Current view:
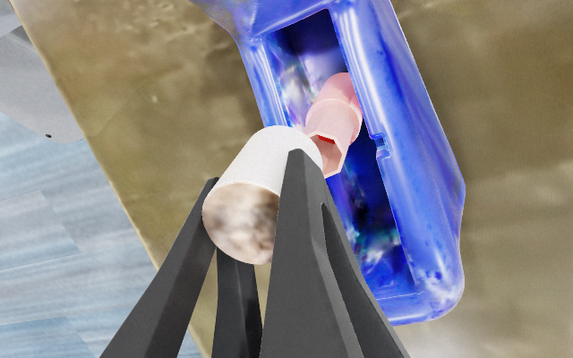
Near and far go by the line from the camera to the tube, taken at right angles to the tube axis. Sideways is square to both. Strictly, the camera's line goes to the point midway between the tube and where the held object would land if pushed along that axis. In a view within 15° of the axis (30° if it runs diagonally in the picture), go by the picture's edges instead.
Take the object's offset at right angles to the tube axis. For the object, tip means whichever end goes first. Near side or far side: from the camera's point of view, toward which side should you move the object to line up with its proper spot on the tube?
Far side
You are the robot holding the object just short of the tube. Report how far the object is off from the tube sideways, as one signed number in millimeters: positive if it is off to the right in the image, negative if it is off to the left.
-10.4 mm
